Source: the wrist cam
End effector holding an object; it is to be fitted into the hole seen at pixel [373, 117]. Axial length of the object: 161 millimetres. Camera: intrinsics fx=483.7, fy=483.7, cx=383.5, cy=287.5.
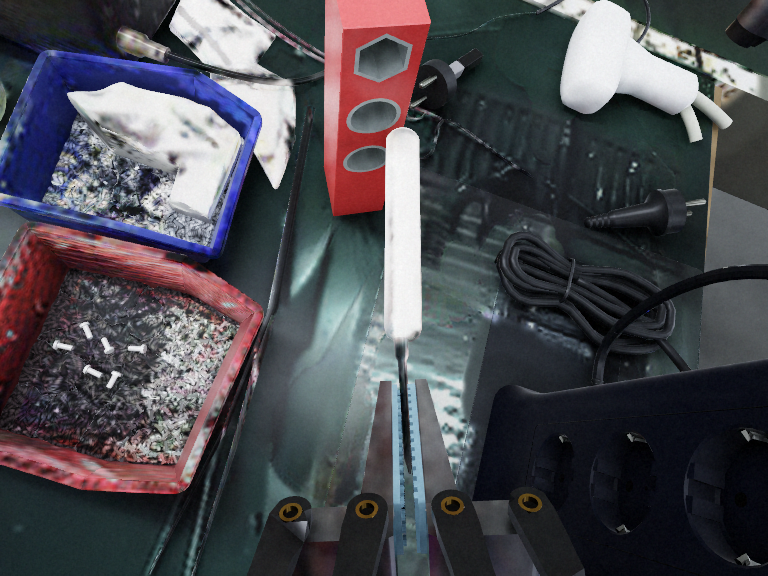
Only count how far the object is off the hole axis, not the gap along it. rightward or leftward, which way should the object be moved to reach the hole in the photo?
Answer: leftward

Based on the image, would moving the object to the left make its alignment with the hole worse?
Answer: No

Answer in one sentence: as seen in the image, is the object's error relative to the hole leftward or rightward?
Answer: Its error is rightward.

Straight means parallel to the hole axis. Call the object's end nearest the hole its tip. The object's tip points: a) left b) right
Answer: b

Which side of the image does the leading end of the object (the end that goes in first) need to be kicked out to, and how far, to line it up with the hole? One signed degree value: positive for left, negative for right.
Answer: 11°

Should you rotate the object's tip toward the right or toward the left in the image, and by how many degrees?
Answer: Toward the left, 11°

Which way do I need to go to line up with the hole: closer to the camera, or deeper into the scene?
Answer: Closer to the camera.

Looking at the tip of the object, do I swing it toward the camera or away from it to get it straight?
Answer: Toward
